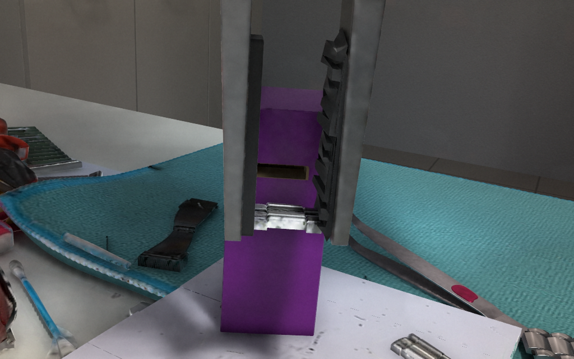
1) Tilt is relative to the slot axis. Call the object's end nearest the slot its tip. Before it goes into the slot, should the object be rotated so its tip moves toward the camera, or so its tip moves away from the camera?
It should be rotated so its tip moves toward the camera.
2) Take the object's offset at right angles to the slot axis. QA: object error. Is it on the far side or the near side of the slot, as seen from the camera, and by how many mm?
Far side, 2.1 mm
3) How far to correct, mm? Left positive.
1.8 mm
